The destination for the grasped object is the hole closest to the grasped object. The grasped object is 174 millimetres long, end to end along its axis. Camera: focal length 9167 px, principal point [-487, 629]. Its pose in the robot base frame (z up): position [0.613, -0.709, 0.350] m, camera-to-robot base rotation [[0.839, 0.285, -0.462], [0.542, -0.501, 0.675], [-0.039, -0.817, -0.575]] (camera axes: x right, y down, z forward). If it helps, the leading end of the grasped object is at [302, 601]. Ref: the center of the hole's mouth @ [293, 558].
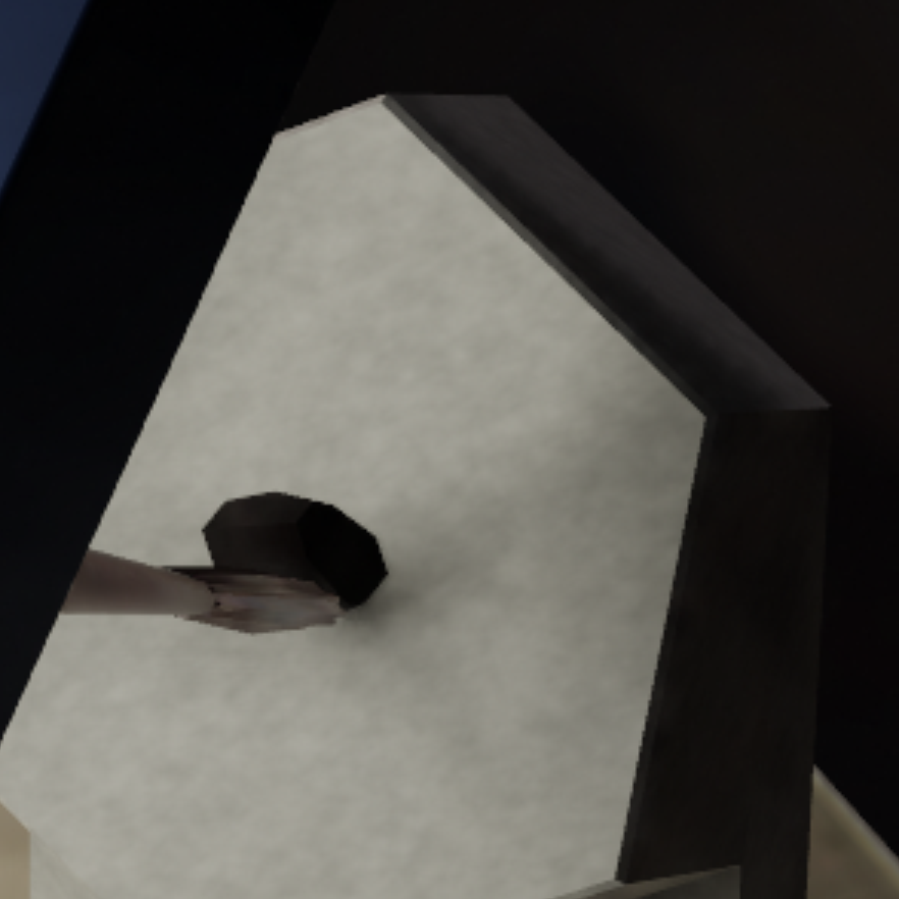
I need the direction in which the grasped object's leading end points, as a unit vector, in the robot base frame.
[0.01, 0.85, -0.53]
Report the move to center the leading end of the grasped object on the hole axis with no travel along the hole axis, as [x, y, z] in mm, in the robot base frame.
[-1.6, 1.0, 1.8]
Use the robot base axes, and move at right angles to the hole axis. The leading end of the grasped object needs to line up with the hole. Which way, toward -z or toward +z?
+z
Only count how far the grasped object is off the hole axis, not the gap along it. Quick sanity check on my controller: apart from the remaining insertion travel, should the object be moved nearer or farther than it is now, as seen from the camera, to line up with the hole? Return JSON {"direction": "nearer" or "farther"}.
{"direction": "farther"}
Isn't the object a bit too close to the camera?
Yes
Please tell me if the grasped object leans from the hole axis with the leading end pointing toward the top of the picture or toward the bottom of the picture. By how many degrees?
down, 3 degrees
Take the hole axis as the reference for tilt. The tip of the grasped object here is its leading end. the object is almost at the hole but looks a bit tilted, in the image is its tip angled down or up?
its tip is angled down.
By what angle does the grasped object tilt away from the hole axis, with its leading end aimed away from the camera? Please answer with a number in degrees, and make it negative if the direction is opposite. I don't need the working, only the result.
1
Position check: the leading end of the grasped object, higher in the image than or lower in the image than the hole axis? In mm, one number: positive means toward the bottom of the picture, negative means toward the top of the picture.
2
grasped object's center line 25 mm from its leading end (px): [116, 595]
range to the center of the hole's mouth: 53.2 cm
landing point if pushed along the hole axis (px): [309, 600]
